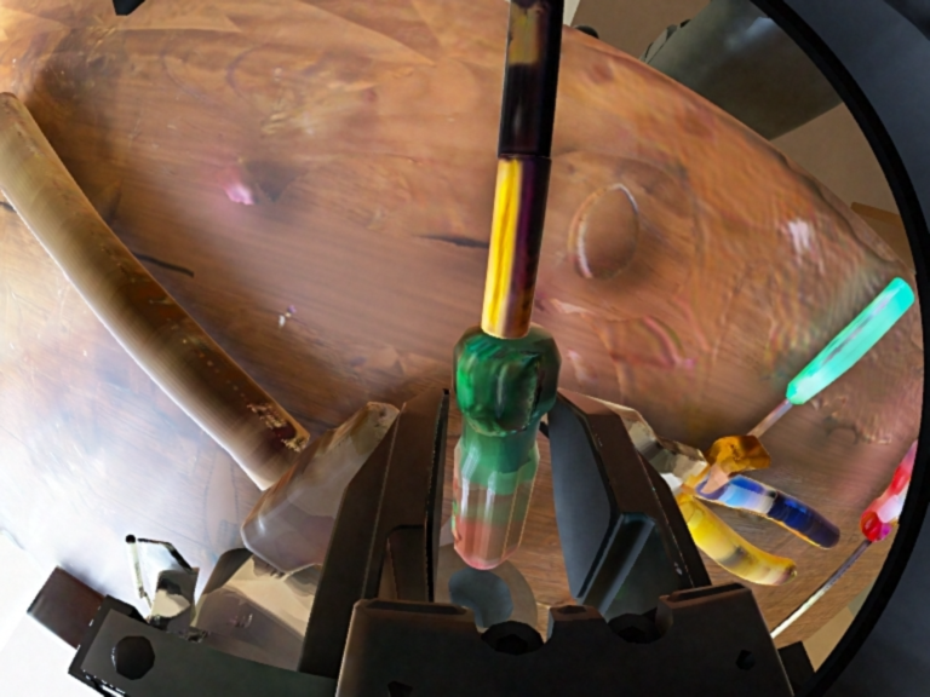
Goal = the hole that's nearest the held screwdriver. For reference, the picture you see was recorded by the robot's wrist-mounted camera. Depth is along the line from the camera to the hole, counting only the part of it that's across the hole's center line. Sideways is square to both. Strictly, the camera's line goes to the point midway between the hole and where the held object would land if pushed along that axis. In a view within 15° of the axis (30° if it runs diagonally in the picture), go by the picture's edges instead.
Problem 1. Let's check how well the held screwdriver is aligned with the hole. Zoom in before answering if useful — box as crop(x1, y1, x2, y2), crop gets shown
crop(330, 307, 720, 697)
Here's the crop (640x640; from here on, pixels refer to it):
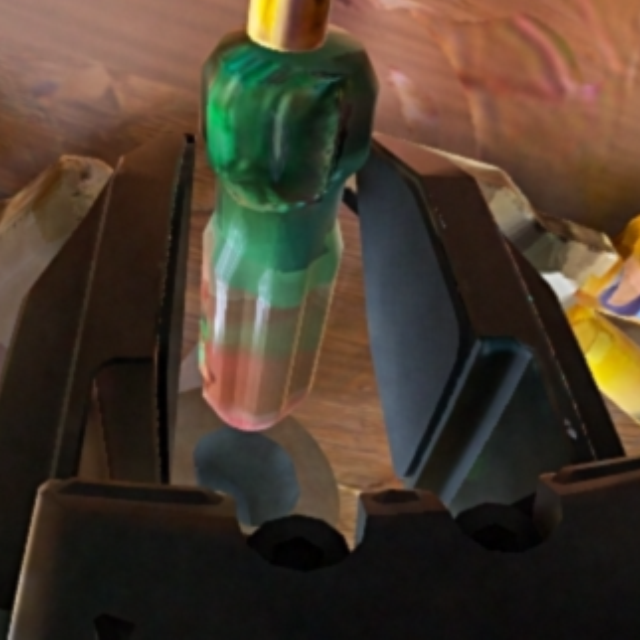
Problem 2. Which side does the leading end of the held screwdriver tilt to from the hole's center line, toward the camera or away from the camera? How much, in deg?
away, 18 degrees
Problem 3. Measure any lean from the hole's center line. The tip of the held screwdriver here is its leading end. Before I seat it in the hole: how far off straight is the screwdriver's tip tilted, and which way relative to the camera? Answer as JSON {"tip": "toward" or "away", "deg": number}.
{"tip": "away", "deg": 18}
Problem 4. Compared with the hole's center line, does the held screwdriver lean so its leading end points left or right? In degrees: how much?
right, 18 degrees
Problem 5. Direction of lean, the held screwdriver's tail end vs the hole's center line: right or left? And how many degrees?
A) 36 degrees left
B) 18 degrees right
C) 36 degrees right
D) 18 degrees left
D
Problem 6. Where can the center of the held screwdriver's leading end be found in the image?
x=251, y=401
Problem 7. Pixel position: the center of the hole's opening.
x=247, y=474
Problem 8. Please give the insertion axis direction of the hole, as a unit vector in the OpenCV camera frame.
[-0.46, 0.80, 0.39]
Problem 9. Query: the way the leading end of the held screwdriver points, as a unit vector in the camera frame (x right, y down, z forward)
[-0.05, 0.88, 0.48]
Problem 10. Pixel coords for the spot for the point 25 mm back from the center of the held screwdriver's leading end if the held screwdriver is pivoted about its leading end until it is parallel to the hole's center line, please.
x=317, y=329
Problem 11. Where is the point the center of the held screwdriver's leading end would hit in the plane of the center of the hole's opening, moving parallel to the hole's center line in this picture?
x=206, y=448
